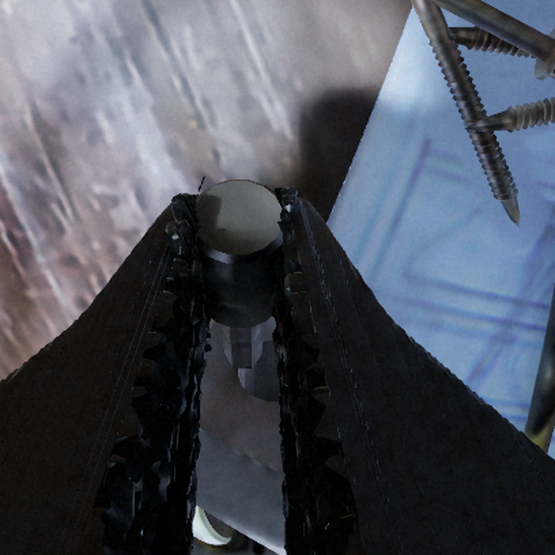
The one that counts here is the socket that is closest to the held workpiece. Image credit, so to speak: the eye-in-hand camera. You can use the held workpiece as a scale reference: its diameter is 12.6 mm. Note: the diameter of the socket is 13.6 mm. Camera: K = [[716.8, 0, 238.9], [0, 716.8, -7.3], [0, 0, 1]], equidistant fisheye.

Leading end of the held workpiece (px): (243, 355)
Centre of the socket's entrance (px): (275, 370)
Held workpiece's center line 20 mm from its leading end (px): (241, 308)
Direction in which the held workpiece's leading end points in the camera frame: [0.02, 0.77, 0.64]
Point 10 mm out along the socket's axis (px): (277, 339)
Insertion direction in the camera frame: [0.01, 0.89, 0.46]
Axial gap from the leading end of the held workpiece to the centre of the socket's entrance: 2.7 mm
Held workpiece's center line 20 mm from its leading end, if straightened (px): (242, 285)

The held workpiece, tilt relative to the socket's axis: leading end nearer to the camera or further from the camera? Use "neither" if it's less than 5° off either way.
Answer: Further

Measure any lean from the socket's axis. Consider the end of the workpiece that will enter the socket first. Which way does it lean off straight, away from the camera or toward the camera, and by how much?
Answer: Away from the camera, 12°

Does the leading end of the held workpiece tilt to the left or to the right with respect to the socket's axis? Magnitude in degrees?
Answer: 0°

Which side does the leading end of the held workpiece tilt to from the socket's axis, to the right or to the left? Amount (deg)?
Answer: 0°

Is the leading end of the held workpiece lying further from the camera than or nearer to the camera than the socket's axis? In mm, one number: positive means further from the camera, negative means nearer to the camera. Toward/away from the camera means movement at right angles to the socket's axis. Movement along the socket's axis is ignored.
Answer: 1.5
